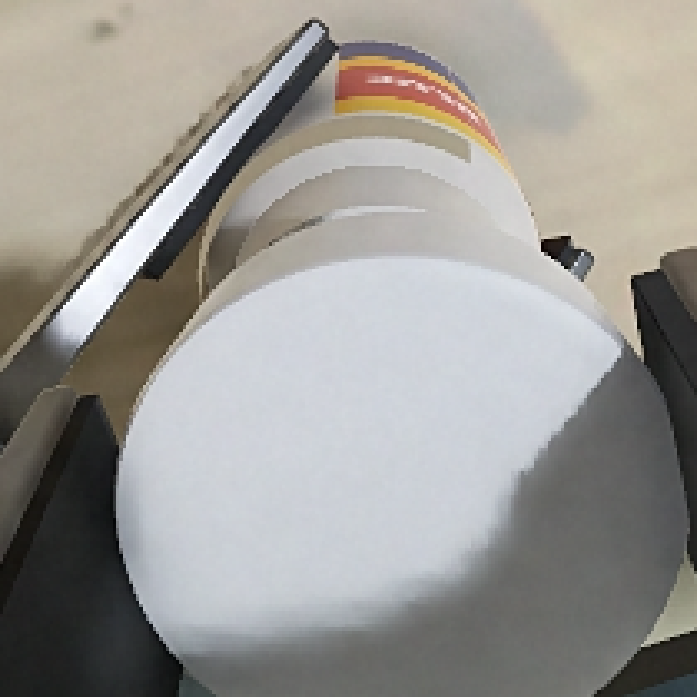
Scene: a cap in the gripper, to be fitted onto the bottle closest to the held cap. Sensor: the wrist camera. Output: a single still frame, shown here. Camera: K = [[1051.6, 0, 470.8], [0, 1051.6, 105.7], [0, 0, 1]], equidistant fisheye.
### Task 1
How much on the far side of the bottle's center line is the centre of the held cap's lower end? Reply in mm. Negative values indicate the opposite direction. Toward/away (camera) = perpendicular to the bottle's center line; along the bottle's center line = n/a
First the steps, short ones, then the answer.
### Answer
Leading end at (402, 453), bottle at (379, 360)
Gap along the axis ≈ 38.0 mm
Pushed straight on, it lands at (390, 304)
Its miss has a component of 55.1 px toward the camera
Scale that way ≈ 6.37 px/mm
Offset = 55.1 / 6.37 = 8.6 mm
Answer: -8.6
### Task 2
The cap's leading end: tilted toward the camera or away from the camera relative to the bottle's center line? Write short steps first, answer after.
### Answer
Leading end at (402, 453)
10 mm back along its center line: (402, 493)
If it were straight, that would be at (407, 508)
The difference has a component of 14.4 px toward the camera
At about 8.22 px/mm, that's 14.4 / 8.22 = 1.8 mm
Its back end leans asin(1.8 / 10) = 10° that way, so its leading end points away from the camera
Answer: Away
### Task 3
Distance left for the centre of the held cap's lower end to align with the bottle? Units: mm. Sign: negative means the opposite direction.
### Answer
2.0
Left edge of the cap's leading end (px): (159, 458)
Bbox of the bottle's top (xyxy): [216, 205, 543, 494]
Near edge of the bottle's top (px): (370, 204)
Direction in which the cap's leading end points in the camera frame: [-0.06, -0.07, 1.00]
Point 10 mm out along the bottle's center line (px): (381, 395)
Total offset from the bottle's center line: 8.9 mm
